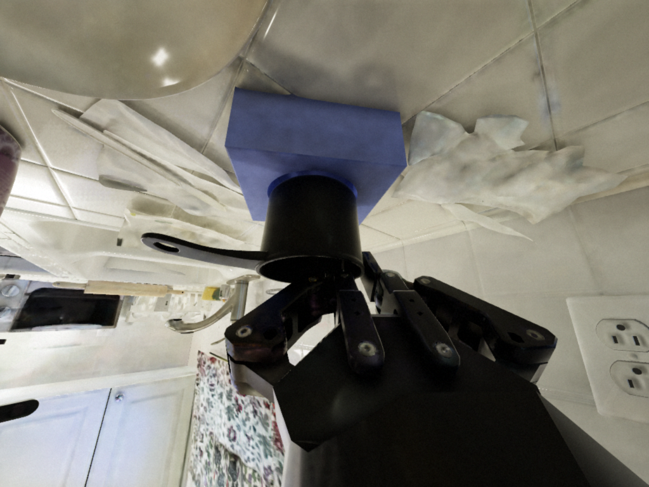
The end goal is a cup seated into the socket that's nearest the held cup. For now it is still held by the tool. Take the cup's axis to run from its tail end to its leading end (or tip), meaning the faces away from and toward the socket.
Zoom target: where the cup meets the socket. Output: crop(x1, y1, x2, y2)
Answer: crop(240, 100, 440, 300)
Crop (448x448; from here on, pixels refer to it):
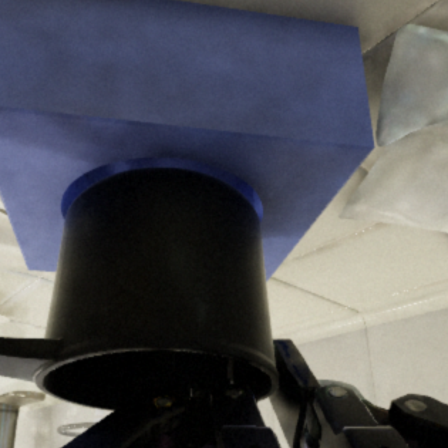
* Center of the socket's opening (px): [163, 219]
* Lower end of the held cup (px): [163, 226]
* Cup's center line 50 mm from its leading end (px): [162, 354]
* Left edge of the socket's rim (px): [62, 216]
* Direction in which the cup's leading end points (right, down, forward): [-0.02, -0.92, 0.40]
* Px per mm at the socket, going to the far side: 1.4
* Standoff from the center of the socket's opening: 3.2 mm
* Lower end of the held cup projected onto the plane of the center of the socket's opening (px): [163, 218]
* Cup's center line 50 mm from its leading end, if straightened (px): [160, 358]
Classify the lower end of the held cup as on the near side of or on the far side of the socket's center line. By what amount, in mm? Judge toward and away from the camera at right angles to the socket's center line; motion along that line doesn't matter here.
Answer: Near side, 0.8 mm
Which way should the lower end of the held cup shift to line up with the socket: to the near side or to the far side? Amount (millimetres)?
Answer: Far side, 0.8 mm
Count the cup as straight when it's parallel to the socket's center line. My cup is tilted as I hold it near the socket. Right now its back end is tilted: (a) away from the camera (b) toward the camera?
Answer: b
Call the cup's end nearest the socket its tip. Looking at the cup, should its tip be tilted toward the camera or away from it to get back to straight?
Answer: toward
